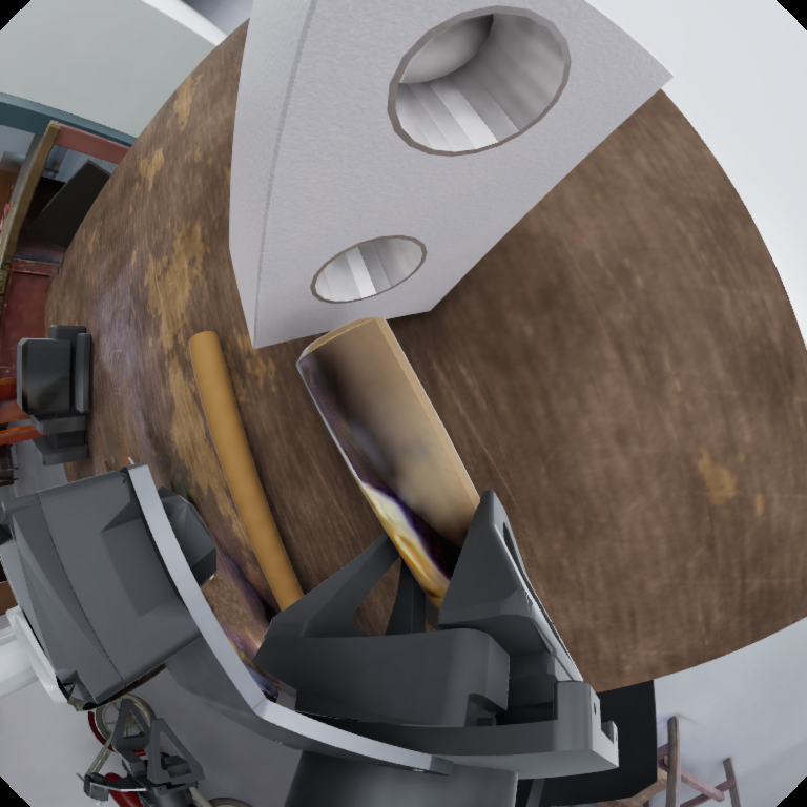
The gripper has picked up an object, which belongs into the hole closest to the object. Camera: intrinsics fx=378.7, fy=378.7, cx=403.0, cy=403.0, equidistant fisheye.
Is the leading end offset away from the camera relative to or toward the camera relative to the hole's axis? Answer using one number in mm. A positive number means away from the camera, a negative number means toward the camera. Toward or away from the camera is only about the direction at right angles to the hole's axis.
-0.2
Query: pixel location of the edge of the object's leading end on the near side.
[332, 329]
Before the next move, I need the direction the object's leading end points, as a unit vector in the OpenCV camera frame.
[-0.46, -0.88, -0.11]
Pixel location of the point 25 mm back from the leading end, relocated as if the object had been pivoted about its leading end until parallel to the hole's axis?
[360, 400]
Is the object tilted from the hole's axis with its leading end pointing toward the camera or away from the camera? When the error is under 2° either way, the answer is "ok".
Toward
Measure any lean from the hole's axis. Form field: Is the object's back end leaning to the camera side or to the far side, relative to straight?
The back end leans 12.7° to the far side.
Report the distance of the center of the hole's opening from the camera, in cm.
14.1 cm
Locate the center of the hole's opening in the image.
[369, 272]
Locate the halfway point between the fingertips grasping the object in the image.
[452, 512]
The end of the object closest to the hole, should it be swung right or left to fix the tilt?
It should be swung right.
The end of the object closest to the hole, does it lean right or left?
It leans left.
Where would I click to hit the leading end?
[336, 334]
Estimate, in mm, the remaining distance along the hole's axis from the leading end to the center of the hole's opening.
18.3 mm
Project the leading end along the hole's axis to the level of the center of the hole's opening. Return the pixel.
[321, 290]
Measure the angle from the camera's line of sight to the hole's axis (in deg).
63.2
